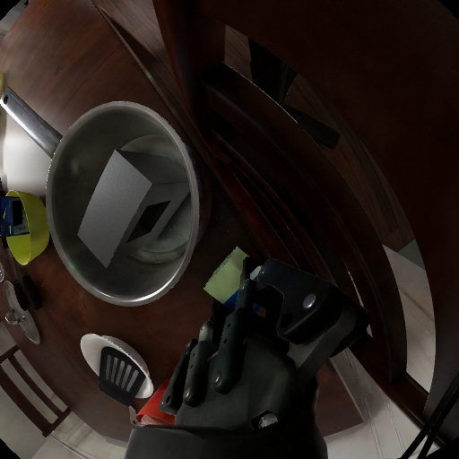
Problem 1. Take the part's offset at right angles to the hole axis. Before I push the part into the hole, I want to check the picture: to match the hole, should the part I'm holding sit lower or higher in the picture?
lower
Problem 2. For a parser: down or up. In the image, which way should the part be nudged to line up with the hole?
down
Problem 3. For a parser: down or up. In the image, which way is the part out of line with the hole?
up
